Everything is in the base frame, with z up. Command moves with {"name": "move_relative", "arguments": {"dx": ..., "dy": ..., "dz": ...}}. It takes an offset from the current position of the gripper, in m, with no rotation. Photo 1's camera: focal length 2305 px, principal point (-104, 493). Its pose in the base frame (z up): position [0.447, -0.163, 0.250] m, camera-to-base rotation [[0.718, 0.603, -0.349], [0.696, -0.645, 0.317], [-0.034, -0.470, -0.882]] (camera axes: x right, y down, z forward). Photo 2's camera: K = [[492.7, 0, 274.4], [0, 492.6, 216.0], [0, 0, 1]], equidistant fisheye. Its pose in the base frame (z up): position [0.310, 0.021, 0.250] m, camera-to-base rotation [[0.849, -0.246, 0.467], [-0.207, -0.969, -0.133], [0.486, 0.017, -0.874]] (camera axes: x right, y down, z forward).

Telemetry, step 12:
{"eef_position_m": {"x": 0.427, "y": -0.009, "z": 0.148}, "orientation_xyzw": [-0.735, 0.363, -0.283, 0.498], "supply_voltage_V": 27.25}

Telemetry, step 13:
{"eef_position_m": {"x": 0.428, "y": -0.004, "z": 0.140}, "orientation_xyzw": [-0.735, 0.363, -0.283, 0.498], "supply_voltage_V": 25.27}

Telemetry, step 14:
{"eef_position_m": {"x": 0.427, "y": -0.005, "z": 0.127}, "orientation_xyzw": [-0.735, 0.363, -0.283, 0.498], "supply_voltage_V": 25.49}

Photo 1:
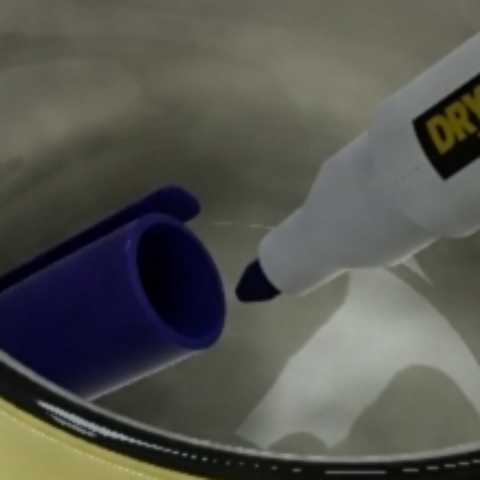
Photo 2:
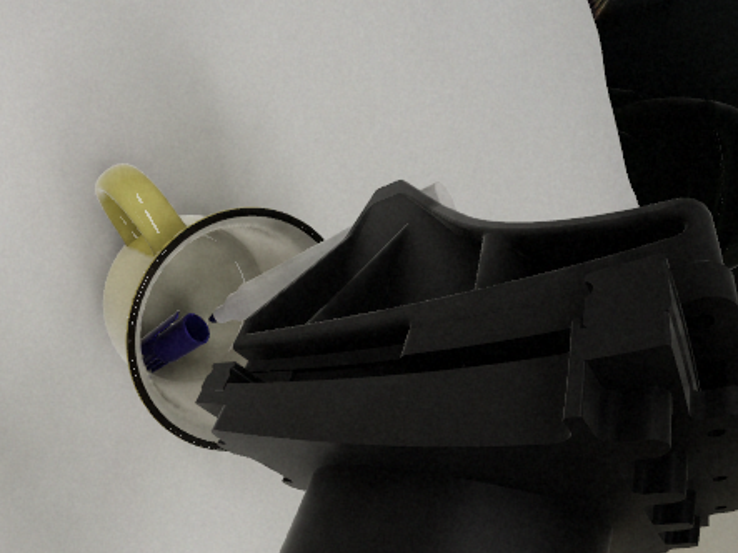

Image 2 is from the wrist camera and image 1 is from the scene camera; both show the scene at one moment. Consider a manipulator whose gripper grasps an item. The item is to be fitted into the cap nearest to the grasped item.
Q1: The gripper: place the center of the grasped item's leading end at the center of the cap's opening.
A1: {"name": "move_relative", "arguments": {"dx": -0.006, "dy": -0.002, "dz": -0.001}}

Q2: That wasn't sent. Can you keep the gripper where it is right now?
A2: {"name": "move_relative", "arguments": {"dx": 0.000, "dy": 0.000, "dz": 0.000}}

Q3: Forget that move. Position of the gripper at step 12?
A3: {"x": 0.427, "y": -0.009, "z": 0.148}
